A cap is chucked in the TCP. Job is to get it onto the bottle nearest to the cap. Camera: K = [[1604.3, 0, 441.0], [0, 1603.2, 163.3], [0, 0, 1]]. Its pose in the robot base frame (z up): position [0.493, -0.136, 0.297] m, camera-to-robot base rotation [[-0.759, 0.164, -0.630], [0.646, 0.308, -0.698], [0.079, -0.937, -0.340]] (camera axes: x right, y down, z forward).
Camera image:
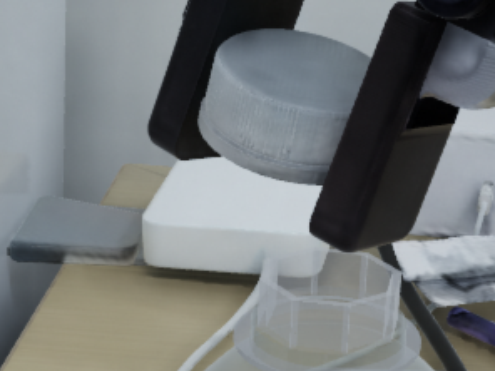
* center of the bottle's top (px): [331, 275]
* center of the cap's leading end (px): [291, 137]
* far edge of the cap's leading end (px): [296, 96]
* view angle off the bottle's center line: 66°
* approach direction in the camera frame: [-0.08, 0.94, 0.34]
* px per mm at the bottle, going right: 6.2
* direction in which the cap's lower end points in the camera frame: [-0.24, 0.86, 0.45]
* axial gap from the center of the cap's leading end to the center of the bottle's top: 24.7 mm
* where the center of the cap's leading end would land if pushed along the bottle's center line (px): [283, 284]

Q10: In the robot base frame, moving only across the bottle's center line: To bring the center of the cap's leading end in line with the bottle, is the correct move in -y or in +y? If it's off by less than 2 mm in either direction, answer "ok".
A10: ok

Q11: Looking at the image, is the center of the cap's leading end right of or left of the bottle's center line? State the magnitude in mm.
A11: left, 7.5 mm

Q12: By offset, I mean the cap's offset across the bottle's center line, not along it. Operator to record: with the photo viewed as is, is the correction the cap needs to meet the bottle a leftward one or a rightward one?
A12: Rightward

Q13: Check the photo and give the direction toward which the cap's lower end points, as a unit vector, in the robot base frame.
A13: [0.04, -0.21, -0.98]

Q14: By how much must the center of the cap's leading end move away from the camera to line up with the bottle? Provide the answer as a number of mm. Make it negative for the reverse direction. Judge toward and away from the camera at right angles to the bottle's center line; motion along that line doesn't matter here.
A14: 4.4

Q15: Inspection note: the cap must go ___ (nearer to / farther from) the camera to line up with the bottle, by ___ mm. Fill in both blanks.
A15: Farther from, 4.4 mm

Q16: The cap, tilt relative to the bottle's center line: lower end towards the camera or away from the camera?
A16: away

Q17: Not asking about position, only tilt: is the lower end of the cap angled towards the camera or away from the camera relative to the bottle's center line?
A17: away

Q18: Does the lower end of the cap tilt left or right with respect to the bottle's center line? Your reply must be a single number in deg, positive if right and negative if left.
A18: -9

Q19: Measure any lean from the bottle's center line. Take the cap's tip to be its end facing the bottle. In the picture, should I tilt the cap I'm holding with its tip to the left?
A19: No

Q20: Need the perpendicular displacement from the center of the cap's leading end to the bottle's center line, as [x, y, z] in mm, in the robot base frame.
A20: [-8.6, 1.1, 0.0]

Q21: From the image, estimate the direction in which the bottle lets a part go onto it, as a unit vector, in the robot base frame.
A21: [0.00, 0.00, -1.00]

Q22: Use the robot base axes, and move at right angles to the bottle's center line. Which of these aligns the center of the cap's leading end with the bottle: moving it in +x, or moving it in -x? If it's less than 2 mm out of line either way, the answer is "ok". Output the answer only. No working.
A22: -x
